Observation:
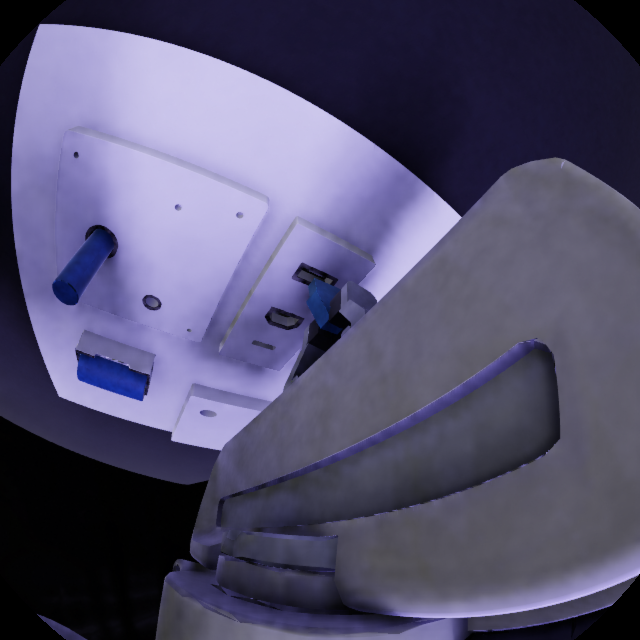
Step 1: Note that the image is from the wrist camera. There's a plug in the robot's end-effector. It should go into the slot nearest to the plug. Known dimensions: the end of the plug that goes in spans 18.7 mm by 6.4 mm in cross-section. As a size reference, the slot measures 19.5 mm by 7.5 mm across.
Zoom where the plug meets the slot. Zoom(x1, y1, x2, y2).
zoom(280, 260, 380, 360)
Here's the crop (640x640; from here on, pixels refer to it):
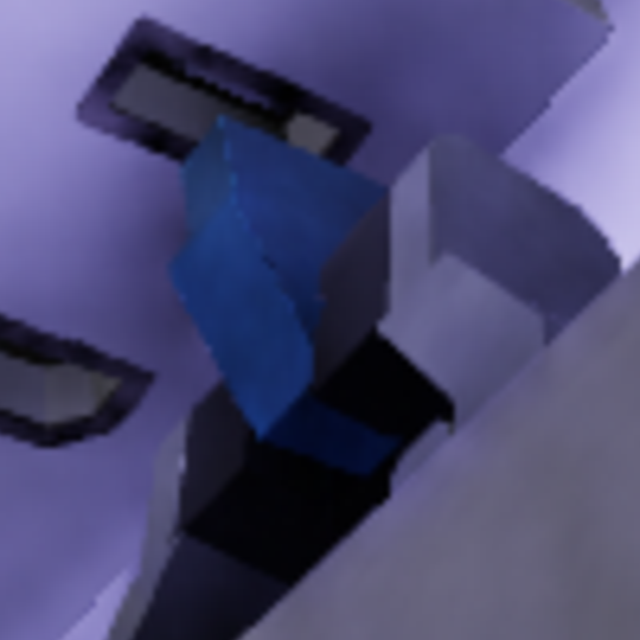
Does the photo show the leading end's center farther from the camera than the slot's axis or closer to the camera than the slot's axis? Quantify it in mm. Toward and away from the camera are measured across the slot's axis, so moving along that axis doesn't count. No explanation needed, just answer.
1 mm farther
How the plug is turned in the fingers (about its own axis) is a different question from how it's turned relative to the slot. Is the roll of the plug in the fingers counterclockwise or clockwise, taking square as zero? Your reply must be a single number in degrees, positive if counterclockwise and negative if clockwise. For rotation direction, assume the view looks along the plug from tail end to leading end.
1
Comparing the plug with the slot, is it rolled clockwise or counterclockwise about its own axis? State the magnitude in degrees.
0°
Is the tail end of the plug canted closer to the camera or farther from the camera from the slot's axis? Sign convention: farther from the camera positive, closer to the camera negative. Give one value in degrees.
1
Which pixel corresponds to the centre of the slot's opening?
(226, 120)
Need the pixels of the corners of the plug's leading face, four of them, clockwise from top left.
(220, 114), (406, 194), (363, 243), (179, 168)
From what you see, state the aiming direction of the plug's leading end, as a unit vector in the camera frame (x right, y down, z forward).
[-0.12, -0.73, 0.67]
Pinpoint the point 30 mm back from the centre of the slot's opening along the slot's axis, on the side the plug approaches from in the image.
(265, 374)
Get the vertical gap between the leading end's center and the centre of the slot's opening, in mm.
8
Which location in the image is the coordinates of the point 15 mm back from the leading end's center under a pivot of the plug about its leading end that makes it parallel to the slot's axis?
(319, 307)
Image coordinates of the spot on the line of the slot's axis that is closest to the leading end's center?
(235, 178)
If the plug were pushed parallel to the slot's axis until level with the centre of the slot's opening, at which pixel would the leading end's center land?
(283, 123)
